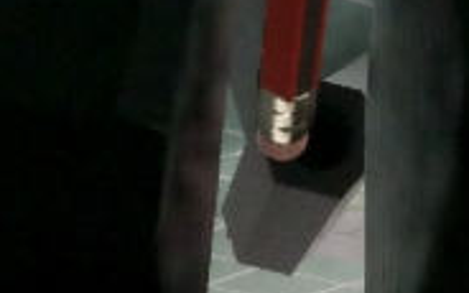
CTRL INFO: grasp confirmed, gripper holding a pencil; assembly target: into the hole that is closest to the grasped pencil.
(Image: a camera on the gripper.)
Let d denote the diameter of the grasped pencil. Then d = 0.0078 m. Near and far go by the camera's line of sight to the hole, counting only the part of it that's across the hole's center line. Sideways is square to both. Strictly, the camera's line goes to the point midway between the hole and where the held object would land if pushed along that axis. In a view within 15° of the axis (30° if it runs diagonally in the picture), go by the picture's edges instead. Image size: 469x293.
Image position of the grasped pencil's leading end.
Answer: [281, 140]

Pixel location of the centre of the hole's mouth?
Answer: [319, 135]

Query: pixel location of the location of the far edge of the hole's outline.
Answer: [334, 104]

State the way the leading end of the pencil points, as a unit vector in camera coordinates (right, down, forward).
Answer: [-0.09, 0.63, 0.77]

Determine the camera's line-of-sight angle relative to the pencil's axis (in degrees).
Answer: 28

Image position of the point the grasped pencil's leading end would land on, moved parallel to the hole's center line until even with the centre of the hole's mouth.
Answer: [276, 153]

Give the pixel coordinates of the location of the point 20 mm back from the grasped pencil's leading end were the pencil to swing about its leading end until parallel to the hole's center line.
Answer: [303, 91]

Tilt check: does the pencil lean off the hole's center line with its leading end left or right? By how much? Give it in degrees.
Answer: 9° right

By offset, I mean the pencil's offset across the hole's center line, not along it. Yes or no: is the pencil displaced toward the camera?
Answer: Yes

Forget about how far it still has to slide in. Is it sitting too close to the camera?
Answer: Yes

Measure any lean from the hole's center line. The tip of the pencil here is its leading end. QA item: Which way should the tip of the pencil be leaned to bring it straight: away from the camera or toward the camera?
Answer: The tip should be leaned 7° away from the camera.
